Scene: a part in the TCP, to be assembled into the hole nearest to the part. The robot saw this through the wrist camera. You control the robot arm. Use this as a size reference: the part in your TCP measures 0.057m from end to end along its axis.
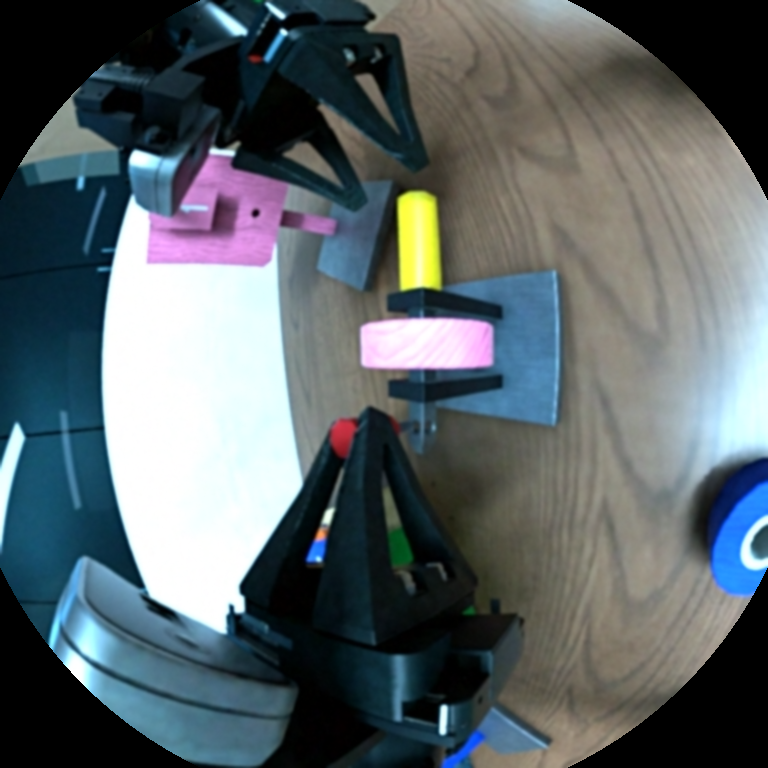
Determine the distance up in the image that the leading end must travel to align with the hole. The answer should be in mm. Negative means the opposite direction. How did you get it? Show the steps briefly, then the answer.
Leading end at (412, 425), hole at (415, 427)
Gap along the axis ≈ 4.7 mm
Pushed straight in, it lands at (418, 423)
Its miss has a component of 2.6 px up in the image
Scale that way ≈ 1.81 px/mm
Offset = 2.6 / 1.81 = 1.4 mm
Final answer: -1.4
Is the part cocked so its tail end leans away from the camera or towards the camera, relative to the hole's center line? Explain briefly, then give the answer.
If it were straight, the part would be seen about 48° from end-on
It's seen about 27° from end-on
Its tail end leans 48 - 27 = 21° towards the camera, so its leading end points away from the camera
Final answer: Towards
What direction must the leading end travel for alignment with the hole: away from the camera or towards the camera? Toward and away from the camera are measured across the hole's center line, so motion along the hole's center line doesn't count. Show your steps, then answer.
Leading end at (412, 425), hole at (415, 427)
Gap along the axis ≈ 4.7 mm
Pushed straight in, it lands at (418, 423)
Its miss has a component of 3.9 px towards the camera
Scale that way ≈ 1.25 px/mm
Offset = 3.9 / 1.25 = 3.1 mm
Final answer: Away
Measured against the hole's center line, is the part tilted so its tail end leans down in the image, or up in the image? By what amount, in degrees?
0°
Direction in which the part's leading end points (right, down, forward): [0.53, 0.02, 0.85]
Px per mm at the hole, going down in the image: 1.8
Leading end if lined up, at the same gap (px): (409, 428)
